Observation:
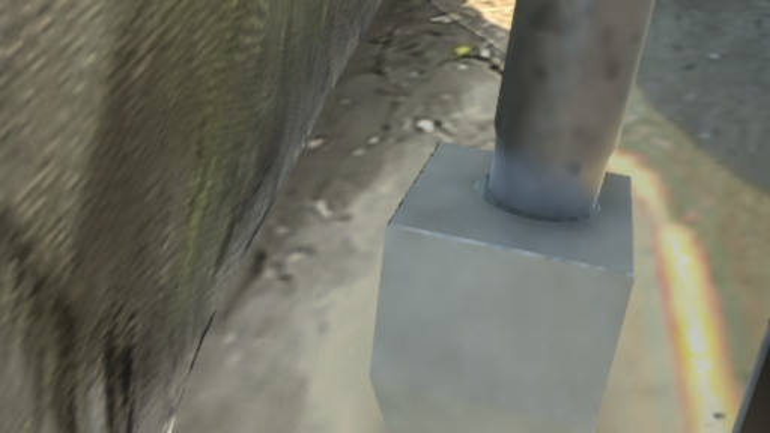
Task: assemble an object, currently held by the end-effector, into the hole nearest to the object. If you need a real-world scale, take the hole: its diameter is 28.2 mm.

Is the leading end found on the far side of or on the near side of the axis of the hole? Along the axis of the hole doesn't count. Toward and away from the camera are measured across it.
near side
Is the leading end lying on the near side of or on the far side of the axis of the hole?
near side
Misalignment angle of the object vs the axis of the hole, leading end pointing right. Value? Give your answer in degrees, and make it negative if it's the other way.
-1
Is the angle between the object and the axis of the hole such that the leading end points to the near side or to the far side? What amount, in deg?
1° to the far side
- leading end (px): (542, 193)
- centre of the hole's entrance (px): (537, 194)
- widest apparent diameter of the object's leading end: 108 px
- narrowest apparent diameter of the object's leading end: 42 px
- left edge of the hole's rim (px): (475, 183)
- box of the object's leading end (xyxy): [489, 171, 595, 217]
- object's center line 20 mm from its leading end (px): (560, 109)
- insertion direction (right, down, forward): [-0.10, 0.90, 0.43]
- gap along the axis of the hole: 1.3 mm
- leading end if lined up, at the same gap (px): (538, 189)
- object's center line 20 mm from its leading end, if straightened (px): (559, 108)
